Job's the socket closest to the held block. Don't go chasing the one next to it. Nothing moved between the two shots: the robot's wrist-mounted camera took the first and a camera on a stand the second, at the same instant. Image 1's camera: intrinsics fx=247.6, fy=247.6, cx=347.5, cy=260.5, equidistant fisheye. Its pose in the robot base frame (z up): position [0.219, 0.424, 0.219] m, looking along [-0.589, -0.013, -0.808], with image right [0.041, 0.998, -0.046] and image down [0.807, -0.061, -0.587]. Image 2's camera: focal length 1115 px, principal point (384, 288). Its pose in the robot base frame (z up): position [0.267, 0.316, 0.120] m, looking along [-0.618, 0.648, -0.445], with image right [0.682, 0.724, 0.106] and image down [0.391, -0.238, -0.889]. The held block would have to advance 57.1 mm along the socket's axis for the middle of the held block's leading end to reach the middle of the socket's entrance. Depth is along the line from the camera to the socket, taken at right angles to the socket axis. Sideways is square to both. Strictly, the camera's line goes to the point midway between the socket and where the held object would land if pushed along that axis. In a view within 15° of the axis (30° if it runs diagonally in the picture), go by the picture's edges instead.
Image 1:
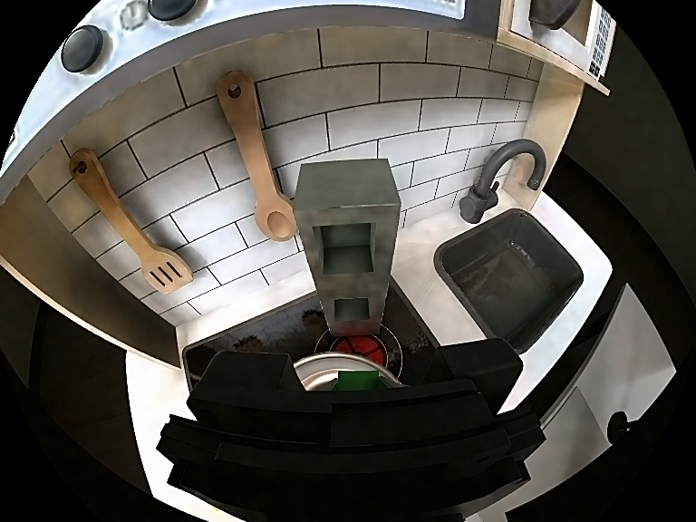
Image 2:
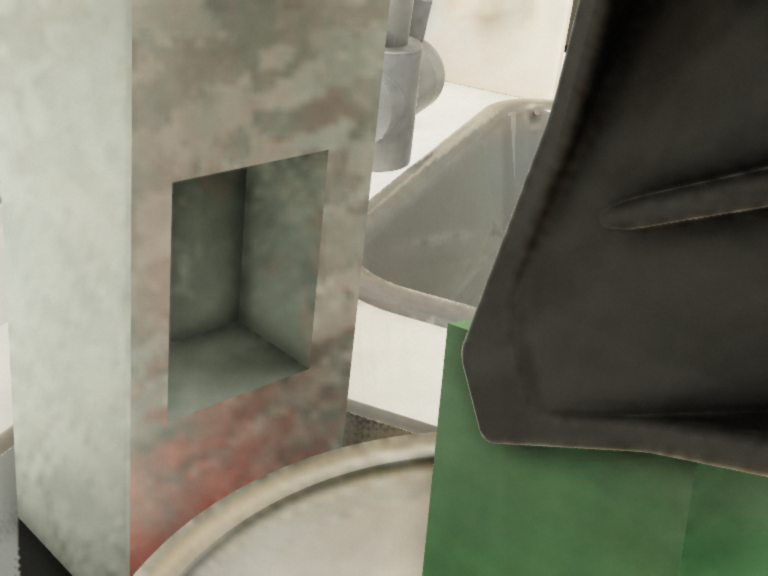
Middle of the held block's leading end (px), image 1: (355, 380)
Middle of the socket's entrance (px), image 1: (351, 310)
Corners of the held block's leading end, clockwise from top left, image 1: (338, 370), (378, 370), (369, 387), (335, 387)
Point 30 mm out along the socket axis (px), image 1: (353, 345)
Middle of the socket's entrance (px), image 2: (248, 285)
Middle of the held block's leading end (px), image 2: (500, 445)
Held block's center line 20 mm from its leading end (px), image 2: (620, 498)
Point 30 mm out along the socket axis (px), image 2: (366, 361)
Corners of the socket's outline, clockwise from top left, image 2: (172, 182), (328, 149), (309, 368), (167, 422)
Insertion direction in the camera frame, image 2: [-0.68, -0.39, 0.62]
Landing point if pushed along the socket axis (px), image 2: (249, 284)
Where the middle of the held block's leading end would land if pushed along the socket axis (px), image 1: (351, 310)
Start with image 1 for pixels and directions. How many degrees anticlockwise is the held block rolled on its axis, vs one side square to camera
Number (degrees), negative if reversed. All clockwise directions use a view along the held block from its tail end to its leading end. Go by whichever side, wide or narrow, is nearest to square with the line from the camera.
-6.9
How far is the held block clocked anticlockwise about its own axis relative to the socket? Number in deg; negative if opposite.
-7.8
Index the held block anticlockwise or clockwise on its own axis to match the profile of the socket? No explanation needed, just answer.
Anticlockwise
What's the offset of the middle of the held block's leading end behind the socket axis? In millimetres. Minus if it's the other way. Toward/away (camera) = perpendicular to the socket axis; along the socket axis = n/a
-0.1
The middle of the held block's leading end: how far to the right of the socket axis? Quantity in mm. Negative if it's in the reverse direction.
0.2
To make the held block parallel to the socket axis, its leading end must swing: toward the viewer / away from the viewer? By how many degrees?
10.2° toward
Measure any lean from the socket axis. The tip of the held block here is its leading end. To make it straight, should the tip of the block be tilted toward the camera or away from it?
The tip should be tilted 10.2° toward the camera.
